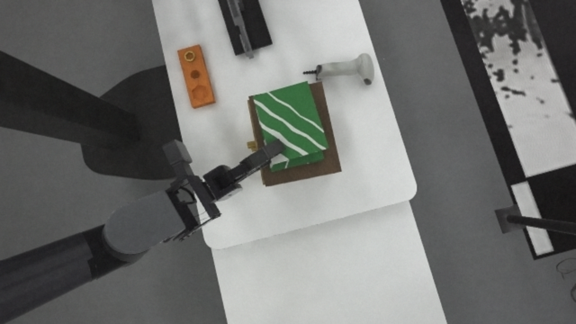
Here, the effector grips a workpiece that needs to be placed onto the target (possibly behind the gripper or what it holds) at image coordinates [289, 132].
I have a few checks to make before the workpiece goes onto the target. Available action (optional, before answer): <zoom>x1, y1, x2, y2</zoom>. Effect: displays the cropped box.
<zoom>210, 50, 350, 190</zoom>
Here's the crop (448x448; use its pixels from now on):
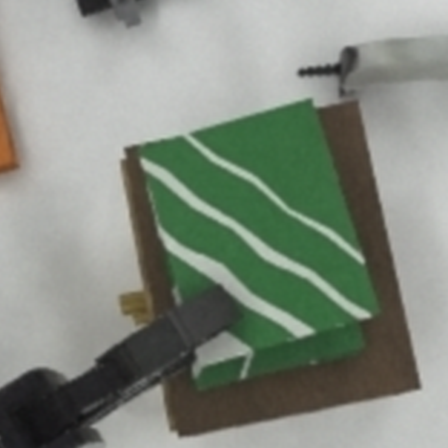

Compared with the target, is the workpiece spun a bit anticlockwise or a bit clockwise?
anticlockwise

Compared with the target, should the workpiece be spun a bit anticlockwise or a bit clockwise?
clockwise

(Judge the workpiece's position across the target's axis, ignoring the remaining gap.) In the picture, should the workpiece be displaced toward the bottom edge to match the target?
Yes

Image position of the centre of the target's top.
(254, 264)

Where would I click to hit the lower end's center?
(257, 231)

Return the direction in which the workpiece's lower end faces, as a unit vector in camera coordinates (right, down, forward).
[0.01, 0.12, 0.99]

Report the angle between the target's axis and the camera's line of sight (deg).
13°

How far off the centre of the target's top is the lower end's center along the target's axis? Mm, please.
Unclear from nearly end-on: about 0 to 42 mm. A side view would help.

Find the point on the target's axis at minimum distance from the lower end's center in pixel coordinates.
(253, 252)
